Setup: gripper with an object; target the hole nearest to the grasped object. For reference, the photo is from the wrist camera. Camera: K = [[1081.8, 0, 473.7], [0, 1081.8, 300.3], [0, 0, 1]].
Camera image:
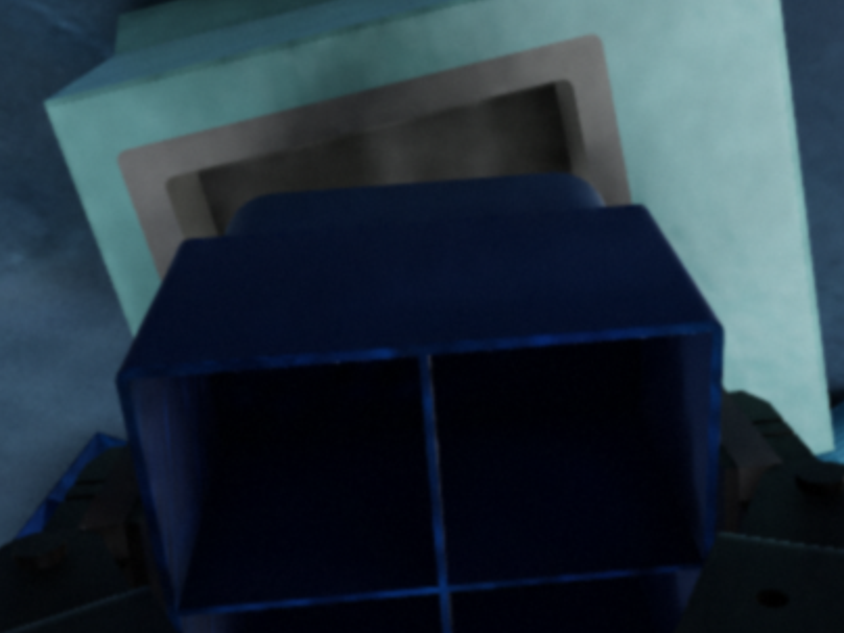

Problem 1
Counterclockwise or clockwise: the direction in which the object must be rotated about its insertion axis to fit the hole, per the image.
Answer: counterclockwise
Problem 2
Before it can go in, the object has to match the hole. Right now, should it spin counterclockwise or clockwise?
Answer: counterclockwise
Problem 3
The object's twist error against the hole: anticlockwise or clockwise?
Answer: The twist error is clockwise.
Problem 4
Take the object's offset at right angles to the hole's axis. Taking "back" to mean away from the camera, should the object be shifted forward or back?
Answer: forward
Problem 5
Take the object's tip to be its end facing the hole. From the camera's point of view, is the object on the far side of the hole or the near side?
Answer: The far side
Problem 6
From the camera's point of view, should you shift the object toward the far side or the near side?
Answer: The near side
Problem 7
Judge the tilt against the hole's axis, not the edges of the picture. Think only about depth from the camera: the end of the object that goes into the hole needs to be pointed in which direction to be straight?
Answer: Away from the camera
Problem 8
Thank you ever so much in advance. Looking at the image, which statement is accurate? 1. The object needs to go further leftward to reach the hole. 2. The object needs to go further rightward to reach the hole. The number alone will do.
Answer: 1
